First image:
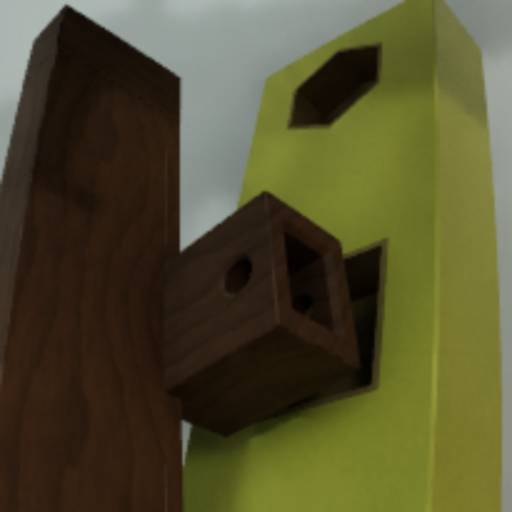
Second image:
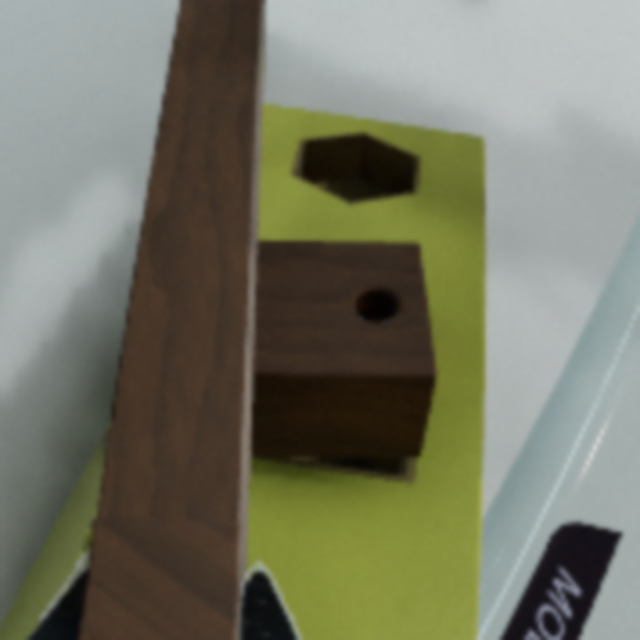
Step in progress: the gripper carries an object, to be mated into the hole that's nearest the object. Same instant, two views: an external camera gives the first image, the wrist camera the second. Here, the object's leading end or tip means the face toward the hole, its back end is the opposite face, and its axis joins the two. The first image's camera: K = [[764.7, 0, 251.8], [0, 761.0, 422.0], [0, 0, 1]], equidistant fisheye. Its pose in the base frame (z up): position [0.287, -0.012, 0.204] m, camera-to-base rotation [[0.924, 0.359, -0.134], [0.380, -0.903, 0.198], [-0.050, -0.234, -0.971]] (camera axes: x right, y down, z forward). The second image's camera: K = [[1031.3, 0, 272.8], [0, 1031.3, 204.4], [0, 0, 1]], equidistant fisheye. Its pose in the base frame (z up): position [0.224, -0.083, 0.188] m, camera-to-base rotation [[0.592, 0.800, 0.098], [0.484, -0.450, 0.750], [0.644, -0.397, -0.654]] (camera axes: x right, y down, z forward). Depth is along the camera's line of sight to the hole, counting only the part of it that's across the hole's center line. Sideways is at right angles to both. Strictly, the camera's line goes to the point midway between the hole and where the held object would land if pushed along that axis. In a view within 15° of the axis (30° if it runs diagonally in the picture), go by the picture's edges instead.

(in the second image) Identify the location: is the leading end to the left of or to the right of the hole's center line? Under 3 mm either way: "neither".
neither
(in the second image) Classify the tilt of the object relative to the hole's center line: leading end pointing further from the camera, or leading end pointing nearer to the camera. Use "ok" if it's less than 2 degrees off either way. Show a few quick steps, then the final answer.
If it were straight, the object would be seen about 47° from end-on
It's seen about 40° from end-on
Its back end leans 47 - 40 = 7° nearer to the camera, so its leading end points further from the camera
So: further
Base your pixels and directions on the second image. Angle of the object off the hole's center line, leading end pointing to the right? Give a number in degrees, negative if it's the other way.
3
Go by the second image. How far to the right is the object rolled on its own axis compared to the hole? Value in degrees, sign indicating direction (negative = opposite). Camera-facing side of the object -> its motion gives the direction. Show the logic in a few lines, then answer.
Across its leading end, its midline runs from (218, 386) to (414, 389)
Matched to the hole, that would run from (220, 374) to (414, 401)
So it's rolled about 9° to the right
So: 9
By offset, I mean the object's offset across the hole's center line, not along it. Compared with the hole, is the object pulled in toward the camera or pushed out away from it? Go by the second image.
Pulled in
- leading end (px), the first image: (283, 340)
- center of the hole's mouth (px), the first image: (301, 336)
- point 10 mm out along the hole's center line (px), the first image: (267, 309)
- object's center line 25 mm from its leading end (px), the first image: (179, 286)
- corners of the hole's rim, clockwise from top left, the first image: (246, 298), (381, 244), (371, 385), (223, 425)
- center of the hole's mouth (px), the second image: (310, 393)
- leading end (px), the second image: (316, 388)
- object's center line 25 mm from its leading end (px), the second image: (323, 279)
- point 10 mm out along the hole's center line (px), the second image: (316, 350)
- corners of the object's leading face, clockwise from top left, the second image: (222, 324), (407, 326), (421, 458), (214, 456)
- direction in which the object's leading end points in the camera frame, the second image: [-0.01, 0.76, 0.65]
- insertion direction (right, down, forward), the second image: [-0.07, 0.83, 0.55]
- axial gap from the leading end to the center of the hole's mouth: 5.8 mm
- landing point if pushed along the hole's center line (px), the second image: (313, 413)
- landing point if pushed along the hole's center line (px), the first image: (303, 354)
